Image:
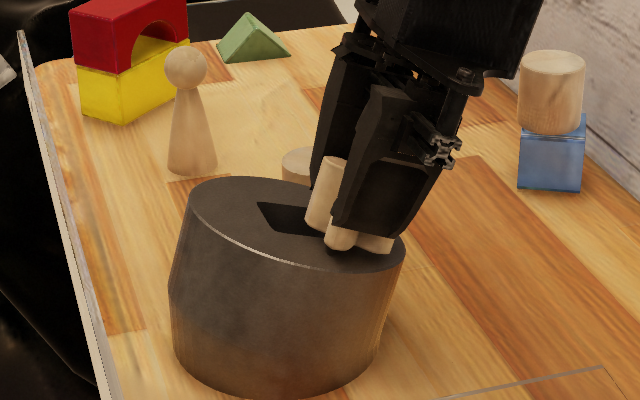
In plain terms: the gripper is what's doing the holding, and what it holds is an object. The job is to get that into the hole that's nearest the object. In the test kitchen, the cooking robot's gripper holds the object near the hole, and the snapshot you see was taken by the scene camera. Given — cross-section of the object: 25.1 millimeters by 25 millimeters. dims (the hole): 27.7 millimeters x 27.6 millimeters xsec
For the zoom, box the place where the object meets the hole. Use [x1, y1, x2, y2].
[100, 60, 440, 400]
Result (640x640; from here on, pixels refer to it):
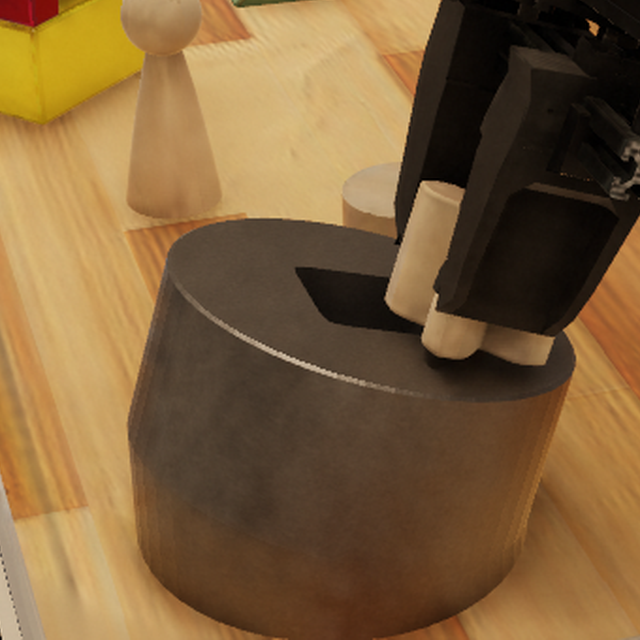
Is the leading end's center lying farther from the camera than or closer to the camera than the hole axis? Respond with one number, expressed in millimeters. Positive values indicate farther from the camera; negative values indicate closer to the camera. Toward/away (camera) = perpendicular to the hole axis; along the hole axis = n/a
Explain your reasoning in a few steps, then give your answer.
Leading end at [462, 334], hole at [374, 301]
Gap along the axis ≈ 2.1 mm
Pushed straight in, it lands at [459, 344]
Its miss has a component of 17.7 px closer to the camera
Scale that way ≈ 1.84 px/mm
Offset = 17.7 / 1.84 = 9.6 mm
So: -9.6
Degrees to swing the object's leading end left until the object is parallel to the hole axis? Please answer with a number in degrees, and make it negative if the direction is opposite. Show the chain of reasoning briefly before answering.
Leading end at [462, 334]
10 mm back along its center line: [477, 287]
If it were straight, that would be at [476, 286]
The difference has a component of 1.4 px right
At about 5.3 px/mm, that's 1.4 / 5.3 = 0.3 mm
Its back end leans asin(0.3 / 10) = 2° that way, so its leading end points left
So: -2
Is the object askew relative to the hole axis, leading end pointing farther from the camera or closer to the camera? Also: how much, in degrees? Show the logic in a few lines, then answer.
Leading end at [462, 334]
10 mm back along its center line: [477, 287]
If it were straight, that would be at [476, 286]
The difference has a component of 0.1 px farther from the camera
At about 1.77 px/mm, that's 0.1 / 1.77 = 0.1 mm
Its back end leans asin(0.1 / 10) = 1° that way, so its leading end points closer to the camera
So: closer, 1°
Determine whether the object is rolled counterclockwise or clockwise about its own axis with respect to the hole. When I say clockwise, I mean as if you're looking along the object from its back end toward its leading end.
counterclockwise
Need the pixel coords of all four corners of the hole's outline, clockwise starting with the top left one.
[289, 264], [418, 281], [460, 340], [326, 323]
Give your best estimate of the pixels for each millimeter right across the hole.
5.1
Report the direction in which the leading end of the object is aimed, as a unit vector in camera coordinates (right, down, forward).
[-0.28, 0.90, 0.32]
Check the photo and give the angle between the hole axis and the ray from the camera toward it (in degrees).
69°
